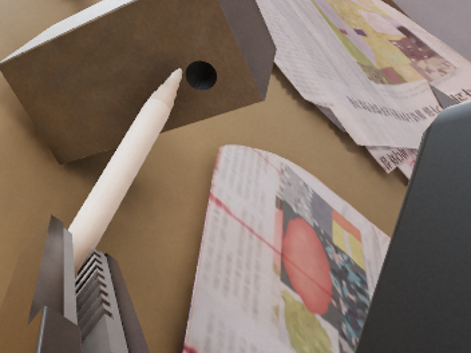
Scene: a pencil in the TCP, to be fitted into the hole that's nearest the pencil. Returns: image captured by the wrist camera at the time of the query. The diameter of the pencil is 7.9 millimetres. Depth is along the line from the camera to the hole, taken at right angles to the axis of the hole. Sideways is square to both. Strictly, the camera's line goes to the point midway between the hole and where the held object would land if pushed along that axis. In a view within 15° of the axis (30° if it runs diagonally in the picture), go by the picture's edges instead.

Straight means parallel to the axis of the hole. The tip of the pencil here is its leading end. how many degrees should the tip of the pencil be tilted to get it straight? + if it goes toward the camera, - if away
-23°
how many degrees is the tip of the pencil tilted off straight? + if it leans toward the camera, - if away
+23°
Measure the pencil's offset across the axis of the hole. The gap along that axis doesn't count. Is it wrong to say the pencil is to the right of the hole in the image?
Yes
